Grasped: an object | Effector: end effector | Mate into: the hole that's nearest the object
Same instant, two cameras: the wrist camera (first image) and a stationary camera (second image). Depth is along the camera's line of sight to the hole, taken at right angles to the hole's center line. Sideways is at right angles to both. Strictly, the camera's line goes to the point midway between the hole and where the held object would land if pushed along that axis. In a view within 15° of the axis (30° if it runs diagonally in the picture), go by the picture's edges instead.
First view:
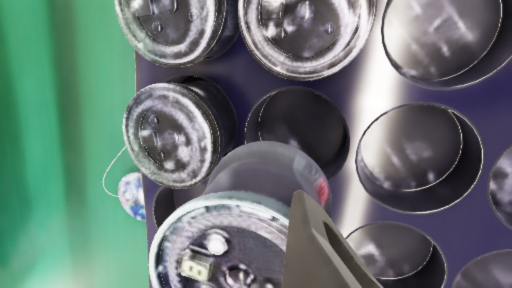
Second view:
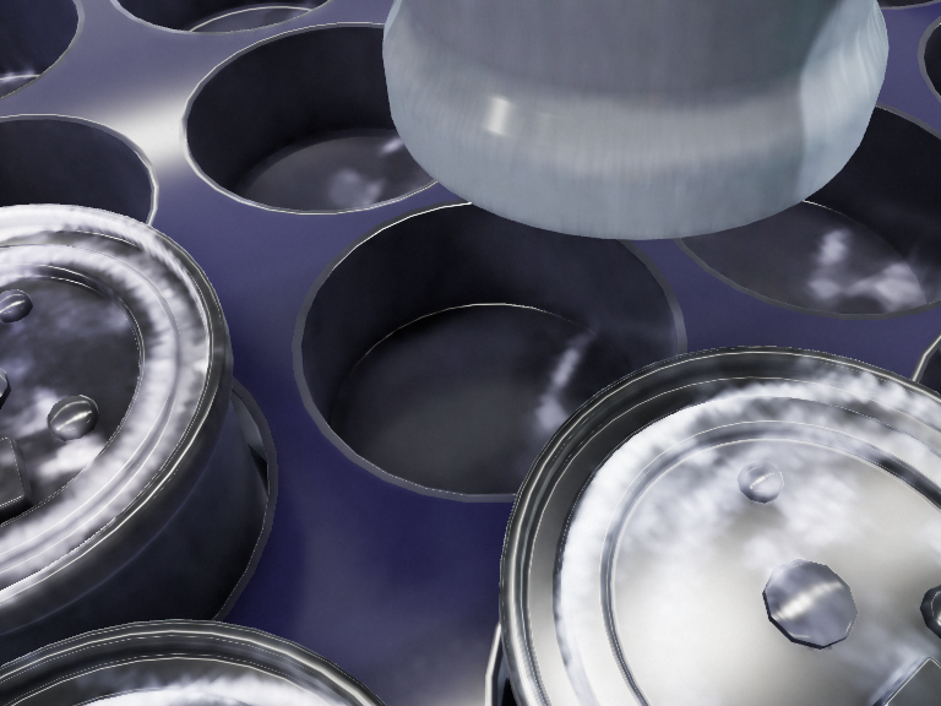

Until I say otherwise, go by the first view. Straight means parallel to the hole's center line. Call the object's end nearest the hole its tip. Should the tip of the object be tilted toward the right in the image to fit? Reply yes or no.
yes

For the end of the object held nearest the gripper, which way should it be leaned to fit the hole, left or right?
left

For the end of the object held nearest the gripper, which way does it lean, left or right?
right

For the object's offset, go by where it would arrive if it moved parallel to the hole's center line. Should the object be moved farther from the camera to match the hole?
No

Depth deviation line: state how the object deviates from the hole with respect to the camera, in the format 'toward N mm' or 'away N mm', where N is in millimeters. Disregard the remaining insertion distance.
away 21 mm
